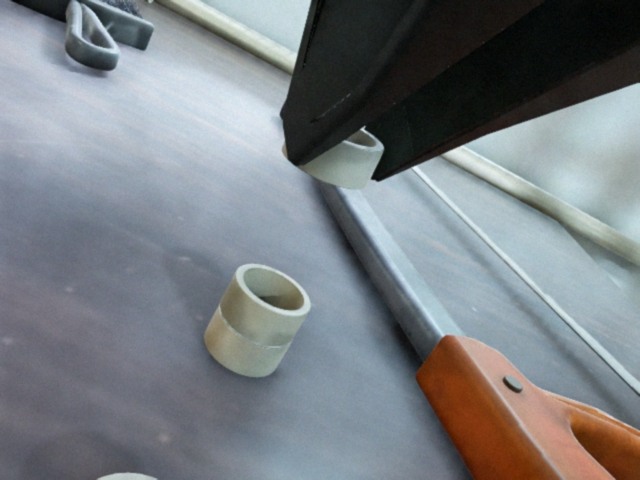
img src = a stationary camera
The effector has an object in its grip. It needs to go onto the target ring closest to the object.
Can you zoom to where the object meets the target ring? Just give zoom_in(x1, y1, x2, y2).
zoom_in(130, 70, 390, 330)
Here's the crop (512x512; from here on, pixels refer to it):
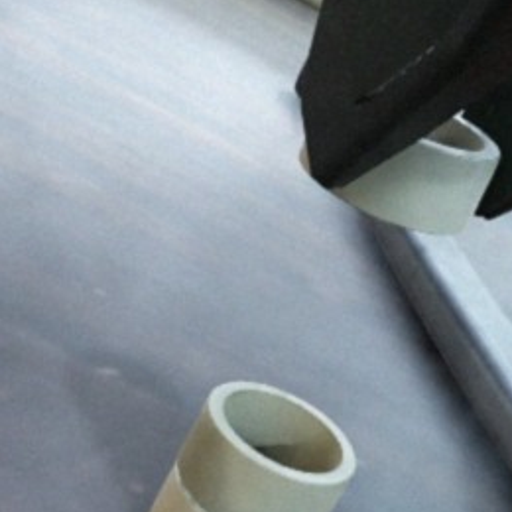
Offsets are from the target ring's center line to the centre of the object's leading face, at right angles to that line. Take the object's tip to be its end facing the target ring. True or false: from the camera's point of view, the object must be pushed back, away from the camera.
True
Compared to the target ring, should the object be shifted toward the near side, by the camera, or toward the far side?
Toward the far side, 2.6 mm.
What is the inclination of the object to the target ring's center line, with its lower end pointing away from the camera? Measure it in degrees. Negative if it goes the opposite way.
+2
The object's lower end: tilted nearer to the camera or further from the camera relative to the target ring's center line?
Further
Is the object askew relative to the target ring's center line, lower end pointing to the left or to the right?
Right
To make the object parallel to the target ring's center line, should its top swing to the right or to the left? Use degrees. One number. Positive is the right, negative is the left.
+5
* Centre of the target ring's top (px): [283, 430]
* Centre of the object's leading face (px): [383, 190]
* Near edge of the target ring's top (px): [264, 466]
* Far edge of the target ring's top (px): [300, 398]
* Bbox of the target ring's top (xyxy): [209, 380, 356, 484]
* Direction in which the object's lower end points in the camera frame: [-0.38, 0.83, 0.40]
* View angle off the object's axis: 73 degrees
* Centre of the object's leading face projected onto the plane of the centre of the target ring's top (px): [255, 425]
